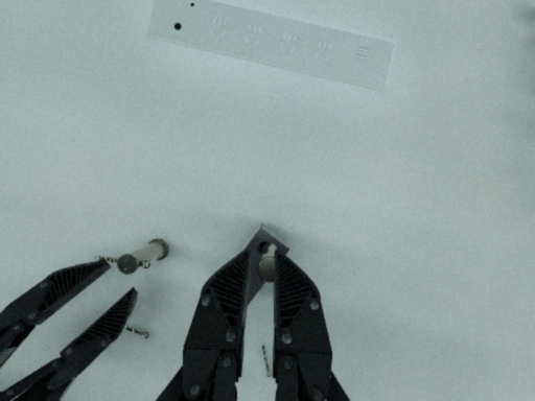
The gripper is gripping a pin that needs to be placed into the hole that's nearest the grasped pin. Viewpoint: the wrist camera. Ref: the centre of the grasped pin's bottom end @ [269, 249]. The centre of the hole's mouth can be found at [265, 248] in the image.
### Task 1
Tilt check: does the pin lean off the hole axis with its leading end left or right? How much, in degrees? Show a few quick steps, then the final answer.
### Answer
Leading end at [269, 249]
50 mm back along its center line: [270, 264]
If it were straight, that would be at [270, 264]
The difference has a component of 0.1 px right
At about 1.35 px/mm, that's 0.1 / 1.35 = 0.1 mm
Its back end leans asin(0.1 / 50) = 0° that way
Final answer: 0°

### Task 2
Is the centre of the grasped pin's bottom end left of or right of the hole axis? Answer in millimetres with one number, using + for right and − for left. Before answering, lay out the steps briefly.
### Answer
Leading end at [269, 249], hole at [265, 248]
Gap along the axis ≈ 14.1 mm
Pushed straight in, it lands at [269, 246]
Its miss has a component of 4.6 px right
Scale that way ≈ 0.99 px/mm
Offset = 4.6 / 0.99 = 4.6 mm
Final answer: 4.6
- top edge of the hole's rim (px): [265, 241]
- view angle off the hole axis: 13°
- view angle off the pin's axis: 12°
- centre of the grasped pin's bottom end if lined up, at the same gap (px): [264, 252]
